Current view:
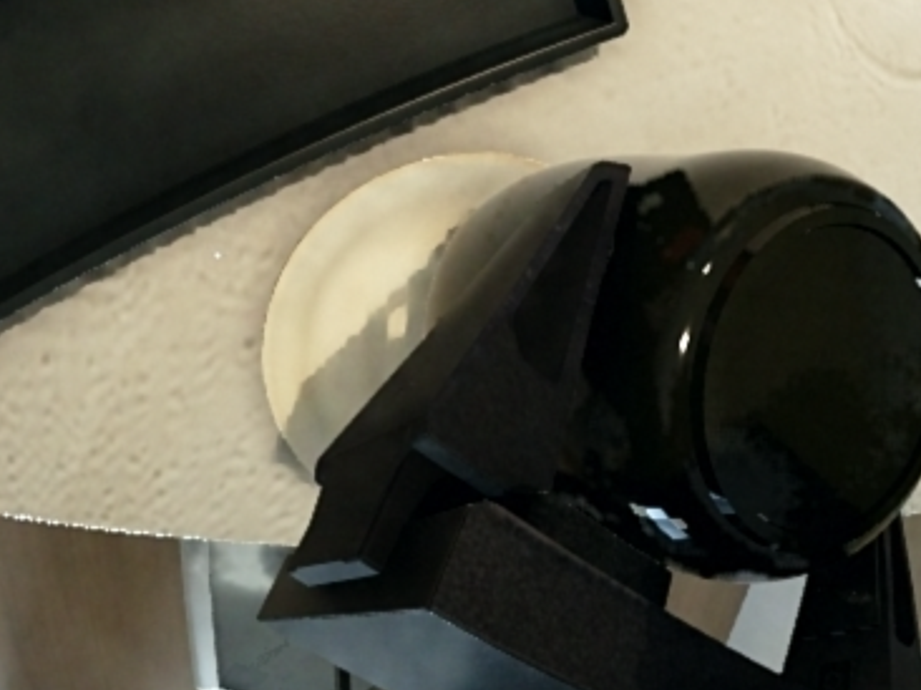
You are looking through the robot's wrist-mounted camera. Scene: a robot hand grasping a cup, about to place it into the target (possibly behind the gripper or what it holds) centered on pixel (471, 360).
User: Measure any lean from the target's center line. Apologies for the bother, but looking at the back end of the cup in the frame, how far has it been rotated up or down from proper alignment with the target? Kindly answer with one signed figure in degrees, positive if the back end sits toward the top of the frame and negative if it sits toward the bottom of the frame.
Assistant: +17°

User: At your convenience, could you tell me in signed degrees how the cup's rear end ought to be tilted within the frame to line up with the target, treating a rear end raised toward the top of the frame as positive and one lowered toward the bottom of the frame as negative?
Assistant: -17°

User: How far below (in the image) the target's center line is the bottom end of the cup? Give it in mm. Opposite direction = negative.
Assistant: -11.0

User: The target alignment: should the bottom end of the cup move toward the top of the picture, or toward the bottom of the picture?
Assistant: down

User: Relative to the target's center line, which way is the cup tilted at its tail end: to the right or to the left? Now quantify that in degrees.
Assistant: right, 8 degrees

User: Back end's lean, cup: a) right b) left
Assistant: a

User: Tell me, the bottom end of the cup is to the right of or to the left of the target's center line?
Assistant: right

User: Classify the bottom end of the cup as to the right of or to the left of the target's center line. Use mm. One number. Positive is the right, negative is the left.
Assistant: +28.2
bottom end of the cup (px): [587, 334]
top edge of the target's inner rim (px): [456, 167]
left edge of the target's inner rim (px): [278, 390]
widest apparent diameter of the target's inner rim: 380 px
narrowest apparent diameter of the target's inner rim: 342 px
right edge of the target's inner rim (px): [650, 330]
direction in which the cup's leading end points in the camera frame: [-0.50, 0.00, 0.87]
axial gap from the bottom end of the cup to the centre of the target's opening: 17.9 mm
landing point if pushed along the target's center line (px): [565, 309]
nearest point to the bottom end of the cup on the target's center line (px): [485, 389]
